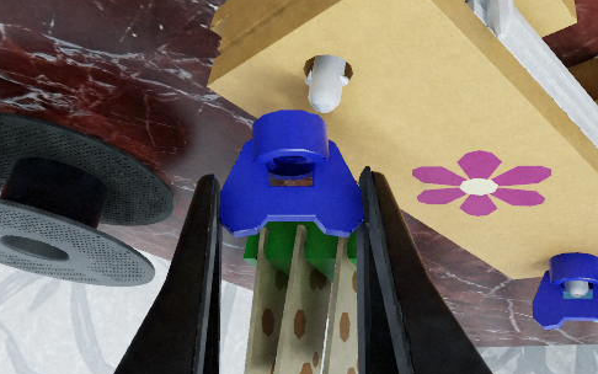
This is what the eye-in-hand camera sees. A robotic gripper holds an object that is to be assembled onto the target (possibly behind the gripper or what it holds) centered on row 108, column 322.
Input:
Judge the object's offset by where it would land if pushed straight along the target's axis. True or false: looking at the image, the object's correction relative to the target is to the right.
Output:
True
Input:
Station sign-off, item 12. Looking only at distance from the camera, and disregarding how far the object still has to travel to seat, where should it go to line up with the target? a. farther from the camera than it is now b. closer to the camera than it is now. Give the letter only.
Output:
b
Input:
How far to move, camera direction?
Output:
4 mm toward the camera.
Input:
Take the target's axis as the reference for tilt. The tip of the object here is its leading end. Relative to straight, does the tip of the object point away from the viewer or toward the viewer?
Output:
toward
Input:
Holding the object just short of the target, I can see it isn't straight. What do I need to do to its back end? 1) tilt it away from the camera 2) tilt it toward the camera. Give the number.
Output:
2
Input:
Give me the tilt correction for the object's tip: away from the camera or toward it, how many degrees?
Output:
Away from the camera, 4°
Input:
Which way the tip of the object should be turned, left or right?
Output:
It should be turned to the right.
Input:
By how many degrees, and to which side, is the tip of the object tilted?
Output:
10° to the left
